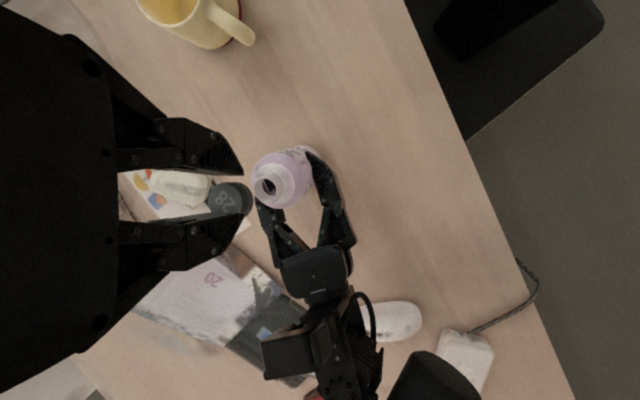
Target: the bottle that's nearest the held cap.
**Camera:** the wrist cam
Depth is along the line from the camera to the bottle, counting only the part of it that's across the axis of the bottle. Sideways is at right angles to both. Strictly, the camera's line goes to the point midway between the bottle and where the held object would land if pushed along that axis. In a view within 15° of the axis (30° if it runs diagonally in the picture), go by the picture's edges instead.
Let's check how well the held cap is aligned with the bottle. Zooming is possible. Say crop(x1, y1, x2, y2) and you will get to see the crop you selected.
crop(210, 140, 310, 240)
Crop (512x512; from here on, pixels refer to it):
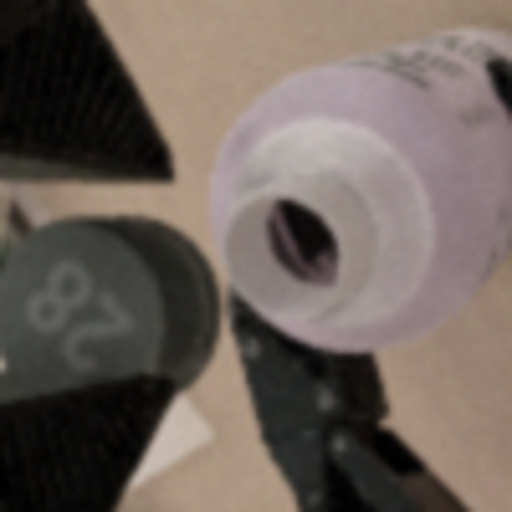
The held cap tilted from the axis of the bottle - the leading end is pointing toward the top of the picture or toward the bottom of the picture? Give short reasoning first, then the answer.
Leading end at [136, 311]
10 mm back along its center line: [101, 313]
If it were straight, that would be at [105, 329]
The difference has a component of 15.3 px toward the top of the picture
At about 6.61 px/mm, that's 15.3 / 6.61 = 2.3 mm
Its back end leans asin(2.3 / 10) = 13° that way, so its leading end points toward the bottom of the picture
Final answer: down
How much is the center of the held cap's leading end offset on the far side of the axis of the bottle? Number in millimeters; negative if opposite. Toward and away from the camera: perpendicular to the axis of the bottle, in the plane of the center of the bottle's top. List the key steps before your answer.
Leading end at [136, 311], bottle at [283, 256]
Gap along the axis ≈ 30.9 mm
Pushed straight on, it lands at [216, 264]
Its miss has a component of 60.8 px further from the camera
Scale that way ≈ 4.92 px/mm
Offset = 60.8 / 4.92 = 12.4 mm
Final answer: +12.4
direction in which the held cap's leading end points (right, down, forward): [0.20, -0.04, 0.98]
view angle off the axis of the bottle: 25 degrees
